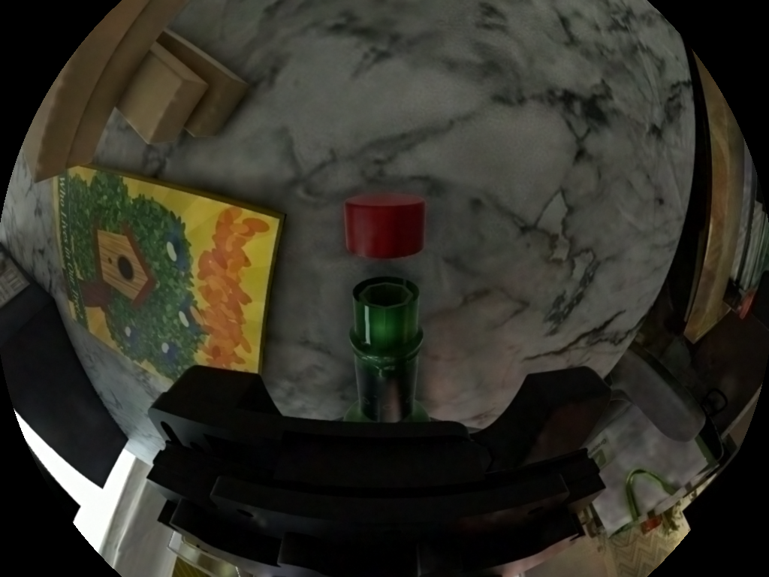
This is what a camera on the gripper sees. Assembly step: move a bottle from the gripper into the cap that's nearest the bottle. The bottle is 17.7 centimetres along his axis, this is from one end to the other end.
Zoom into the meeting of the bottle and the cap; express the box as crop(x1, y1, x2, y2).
crop(240, 150, 490, 400)
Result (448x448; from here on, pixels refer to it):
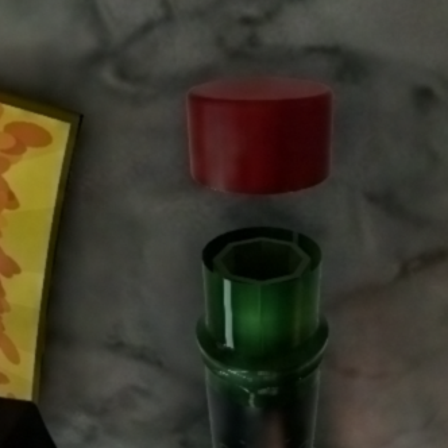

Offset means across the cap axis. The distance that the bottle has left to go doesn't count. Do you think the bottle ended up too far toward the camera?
No

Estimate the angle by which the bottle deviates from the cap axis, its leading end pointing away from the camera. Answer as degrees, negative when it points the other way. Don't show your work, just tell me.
1
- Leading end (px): (261, 252)
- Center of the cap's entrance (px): (261, 168)
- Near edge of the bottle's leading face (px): (262, 284)
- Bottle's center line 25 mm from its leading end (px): (262, 355)
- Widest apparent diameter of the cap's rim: 135 px
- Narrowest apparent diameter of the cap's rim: 45 px
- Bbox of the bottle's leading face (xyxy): [202, 226, 321, 284]
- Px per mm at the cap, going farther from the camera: 2.0
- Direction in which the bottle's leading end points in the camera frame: [-0.01, -0.88, -0.47]

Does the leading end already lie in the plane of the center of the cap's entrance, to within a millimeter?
No
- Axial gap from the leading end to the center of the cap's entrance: 17 mm
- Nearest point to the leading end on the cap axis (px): (262, 256)
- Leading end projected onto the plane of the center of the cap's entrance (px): (260, 165)
